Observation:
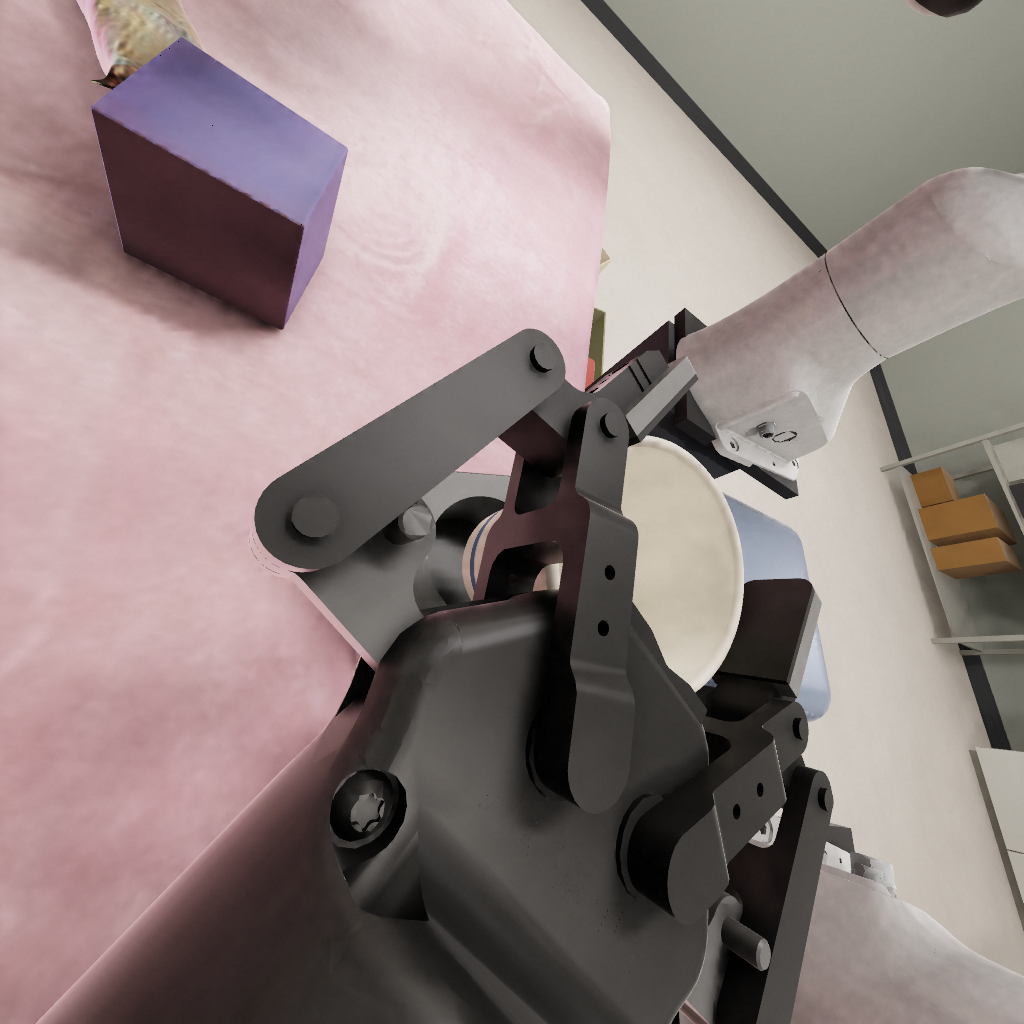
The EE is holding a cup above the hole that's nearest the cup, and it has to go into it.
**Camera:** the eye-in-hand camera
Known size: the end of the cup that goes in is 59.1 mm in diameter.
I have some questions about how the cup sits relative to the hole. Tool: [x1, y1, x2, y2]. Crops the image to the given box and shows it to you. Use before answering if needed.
[380, 400, 770, 790]
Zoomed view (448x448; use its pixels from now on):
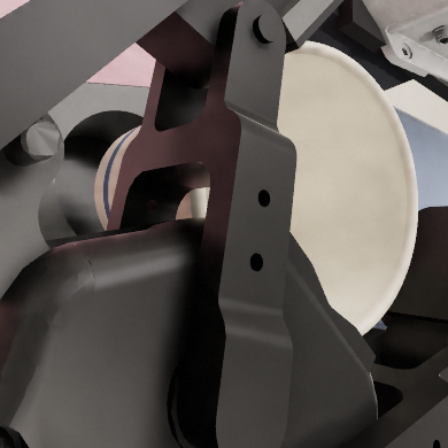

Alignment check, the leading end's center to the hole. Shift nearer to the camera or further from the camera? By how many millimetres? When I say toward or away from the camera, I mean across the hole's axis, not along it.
3 mm nearer

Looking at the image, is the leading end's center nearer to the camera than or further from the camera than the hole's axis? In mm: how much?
3 mm further

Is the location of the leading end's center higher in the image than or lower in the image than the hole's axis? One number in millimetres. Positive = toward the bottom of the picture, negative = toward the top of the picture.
8

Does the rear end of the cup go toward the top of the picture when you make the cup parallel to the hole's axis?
Yes

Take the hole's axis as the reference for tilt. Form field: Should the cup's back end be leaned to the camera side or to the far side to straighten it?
The back end should be leaned 7° to the far side.

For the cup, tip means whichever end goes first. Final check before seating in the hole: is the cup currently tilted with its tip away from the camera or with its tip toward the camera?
It is tilted with its tip 7° away from the camera.
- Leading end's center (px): (155, 191)
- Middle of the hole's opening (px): (127, 181)
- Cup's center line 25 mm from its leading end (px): (190, 190)
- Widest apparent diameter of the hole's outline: 152 px
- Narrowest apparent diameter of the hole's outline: 130 px
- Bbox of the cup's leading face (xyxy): [94, 125, 209, 258]
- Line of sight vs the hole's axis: 31°
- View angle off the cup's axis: 29°
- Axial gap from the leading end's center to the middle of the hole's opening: 12 mm
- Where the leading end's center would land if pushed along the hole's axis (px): (140, 196)
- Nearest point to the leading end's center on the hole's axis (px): (141, 175)
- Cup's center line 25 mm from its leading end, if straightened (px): (192, 177)
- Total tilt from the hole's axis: 12°
